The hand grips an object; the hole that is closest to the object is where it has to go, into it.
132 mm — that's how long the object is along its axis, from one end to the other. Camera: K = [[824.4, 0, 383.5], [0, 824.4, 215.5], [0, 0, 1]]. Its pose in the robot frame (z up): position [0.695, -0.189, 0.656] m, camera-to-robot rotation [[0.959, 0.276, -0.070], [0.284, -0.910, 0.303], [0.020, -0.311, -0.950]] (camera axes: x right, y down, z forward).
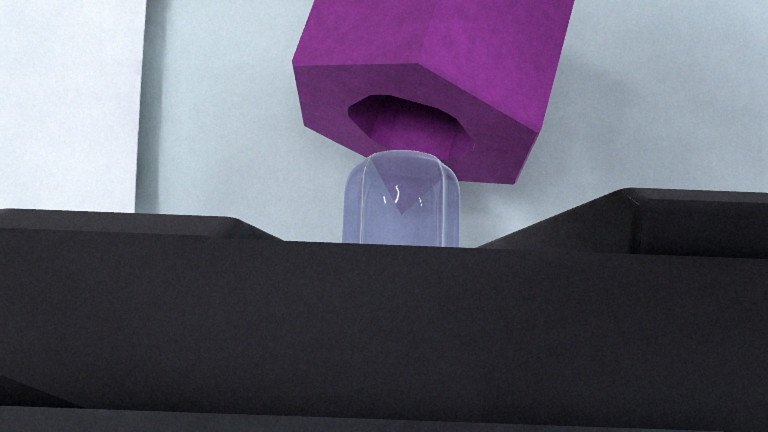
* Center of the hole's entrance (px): [410, 129]
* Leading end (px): [403, 160]
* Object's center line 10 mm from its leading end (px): [401, 218]
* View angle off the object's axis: 67°
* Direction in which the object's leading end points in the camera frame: [0.03, -0.94, 0.34]
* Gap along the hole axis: 3 mm
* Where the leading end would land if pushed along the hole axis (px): [407, 144]
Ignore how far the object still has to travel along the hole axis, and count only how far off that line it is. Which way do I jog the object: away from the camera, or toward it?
toward
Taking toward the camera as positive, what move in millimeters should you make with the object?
6 mm
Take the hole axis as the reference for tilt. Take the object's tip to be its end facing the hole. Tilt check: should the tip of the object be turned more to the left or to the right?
right
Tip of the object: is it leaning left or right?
Left.
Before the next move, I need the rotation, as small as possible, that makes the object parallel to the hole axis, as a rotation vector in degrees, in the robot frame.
[1, 0, -15]
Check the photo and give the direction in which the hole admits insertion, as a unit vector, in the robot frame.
[0.00, 1.00, 0.00]
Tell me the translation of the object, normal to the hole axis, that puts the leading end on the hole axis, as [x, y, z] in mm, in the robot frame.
[0.1, 0.0, 6.4]
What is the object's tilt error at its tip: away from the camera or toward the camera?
The tip is off by 3° away from the camera.
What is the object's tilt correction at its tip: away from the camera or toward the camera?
The tip needs 3° toward the camera.
